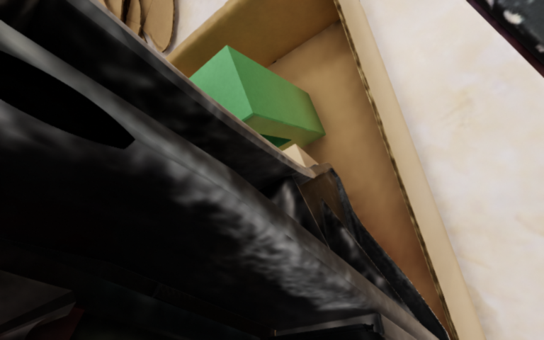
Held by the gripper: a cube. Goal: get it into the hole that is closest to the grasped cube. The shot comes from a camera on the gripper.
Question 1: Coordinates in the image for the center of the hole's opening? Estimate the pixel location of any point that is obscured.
(249, 152)
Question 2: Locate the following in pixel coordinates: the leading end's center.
(283, 169)
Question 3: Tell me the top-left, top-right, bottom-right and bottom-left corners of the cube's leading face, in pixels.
(242, 174), (295, 142), (320, 164), (274, 189)
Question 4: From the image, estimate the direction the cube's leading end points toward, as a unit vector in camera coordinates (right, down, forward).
[-0.28, -0.83, 0.49]
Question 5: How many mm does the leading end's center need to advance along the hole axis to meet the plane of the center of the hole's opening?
16.0 mm
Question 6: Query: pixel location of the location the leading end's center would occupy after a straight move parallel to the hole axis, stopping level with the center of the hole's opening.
(272, 141)
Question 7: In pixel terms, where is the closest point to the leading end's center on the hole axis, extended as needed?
(259, 179)
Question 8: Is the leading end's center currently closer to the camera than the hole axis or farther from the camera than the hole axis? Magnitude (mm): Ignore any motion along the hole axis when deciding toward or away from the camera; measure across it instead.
Closer, 4.2 mm
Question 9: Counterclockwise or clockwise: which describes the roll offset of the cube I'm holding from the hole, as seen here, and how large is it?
Clockwise, 7°.
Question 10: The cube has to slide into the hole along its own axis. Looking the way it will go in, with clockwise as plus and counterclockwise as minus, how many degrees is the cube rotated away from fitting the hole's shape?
+7°
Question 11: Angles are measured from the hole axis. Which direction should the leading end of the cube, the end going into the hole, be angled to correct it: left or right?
left
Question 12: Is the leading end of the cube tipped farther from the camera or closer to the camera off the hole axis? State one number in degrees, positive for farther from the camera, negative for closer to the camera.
18
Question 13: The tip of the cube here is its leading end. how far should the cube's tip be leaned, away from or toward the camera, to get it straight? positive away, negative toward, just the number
-18°
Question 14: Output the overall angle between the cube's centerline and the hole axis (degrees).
18 degrees
